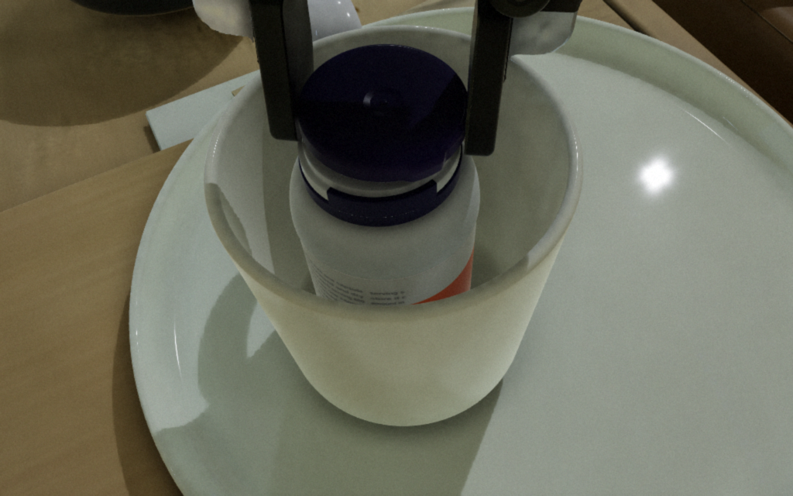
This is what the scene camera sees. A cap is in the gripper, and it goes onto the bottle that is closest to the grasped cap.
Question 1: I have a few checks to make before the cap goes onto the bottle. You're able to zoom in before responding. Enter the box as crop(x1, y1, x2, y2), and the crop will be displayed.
crop(240, 0, 530, 290)
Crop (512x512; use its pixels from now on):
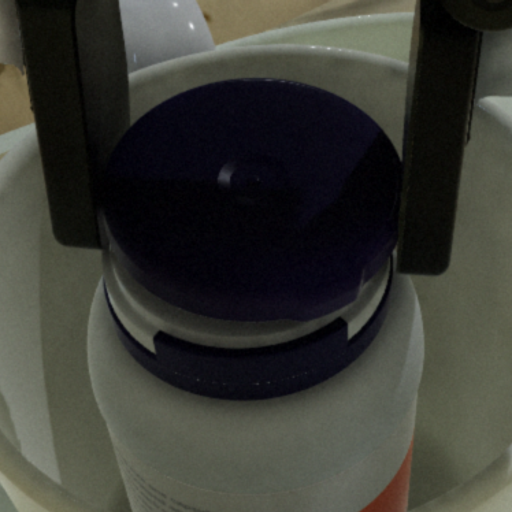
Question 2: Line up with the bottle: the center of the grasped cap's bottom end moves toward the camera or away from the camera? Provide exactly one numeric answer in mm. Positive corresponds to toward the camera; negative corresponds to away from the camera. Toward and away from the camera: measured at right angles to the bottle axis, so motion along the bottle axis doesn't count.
1.5
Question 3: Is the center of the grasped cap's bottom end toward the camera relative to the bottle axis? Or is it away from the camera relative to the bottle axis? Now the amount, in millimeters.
1.5 mm away
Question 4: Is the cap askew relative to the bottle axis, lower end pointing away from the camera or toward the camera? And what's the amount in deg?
1 deg away
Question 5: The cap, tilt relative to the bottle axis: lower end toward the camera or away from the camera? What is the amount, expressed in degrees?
1 deg away
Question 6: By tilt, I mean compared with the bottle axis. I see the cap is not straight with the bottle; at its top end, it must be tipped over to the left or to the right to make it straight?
It must be tipped to the left.
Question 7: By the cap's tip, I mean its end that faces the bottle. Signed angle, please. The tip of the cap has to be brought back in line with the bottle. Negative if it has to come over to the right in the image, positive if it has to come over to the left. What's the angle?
-2°
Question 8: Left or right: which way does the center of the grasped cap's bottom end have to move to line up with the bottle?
Left
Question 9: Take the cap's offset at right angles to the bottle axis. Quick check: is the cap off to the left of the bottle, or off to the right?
It's off to the right.
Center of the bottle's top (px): (244, 230)
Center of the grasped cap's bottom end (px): (256, 207)
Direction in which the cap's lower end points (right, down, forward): [0.01, 0.53, 0.85]
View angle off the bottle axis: 43 deg
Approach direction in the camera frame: [0.04, 0.54, 0.84]
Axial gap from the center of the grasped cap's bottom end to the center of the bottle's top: 2.3 mm
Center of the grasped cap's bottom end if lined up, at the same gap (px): (242, 218)
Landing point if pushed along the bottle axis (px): (257, 220)
